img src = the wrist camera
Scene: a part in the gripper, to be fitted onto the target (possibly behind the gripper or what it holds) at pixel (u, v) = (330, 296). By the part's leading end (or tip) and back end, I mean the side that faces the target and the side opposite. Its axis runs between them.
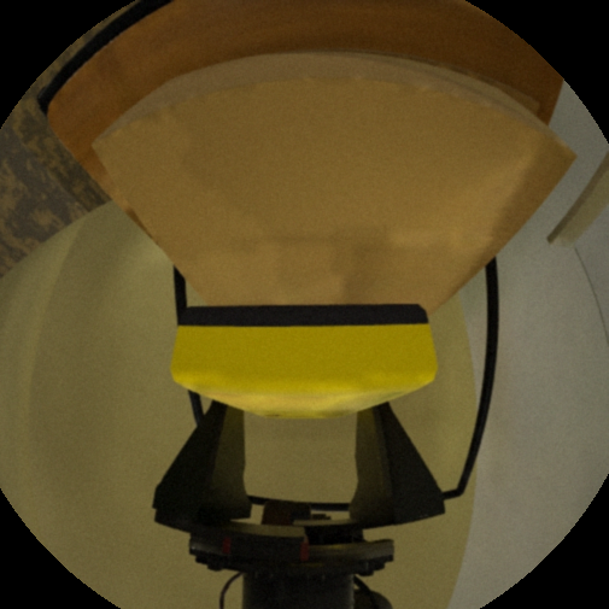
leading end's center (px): (303, 367)
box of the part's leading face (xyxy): [193, 299, 417, 389]
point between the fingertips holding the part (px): (301, 376)
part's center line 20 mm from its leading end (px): (303, 405)
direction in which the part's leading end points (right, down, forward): [0.01, -0.88, 0.48]
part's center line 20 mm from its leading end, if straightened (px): (303, 405)
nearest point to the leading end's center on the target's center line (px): (332, 368)
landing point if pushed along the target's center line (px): (304, 295)
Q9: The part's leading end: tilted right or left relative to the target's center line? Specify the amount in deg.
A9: left, 0.7°
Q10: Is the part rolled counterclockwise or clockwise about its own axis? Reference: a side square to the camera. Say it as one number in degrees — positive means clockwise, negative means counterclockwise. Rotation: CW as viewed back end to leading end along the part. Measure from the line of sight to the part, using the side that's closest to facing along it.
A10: -0.3
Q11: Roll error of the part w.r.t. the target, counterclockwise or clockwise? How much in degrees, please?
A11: clockwise, 0.5°
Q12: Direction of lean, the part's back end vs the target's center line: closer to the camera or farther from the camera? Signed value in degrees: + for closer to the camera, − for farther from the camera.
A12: 5.6
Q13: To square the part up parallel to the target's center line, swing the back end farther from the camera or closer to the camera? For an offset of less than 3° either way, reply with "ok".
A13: farther
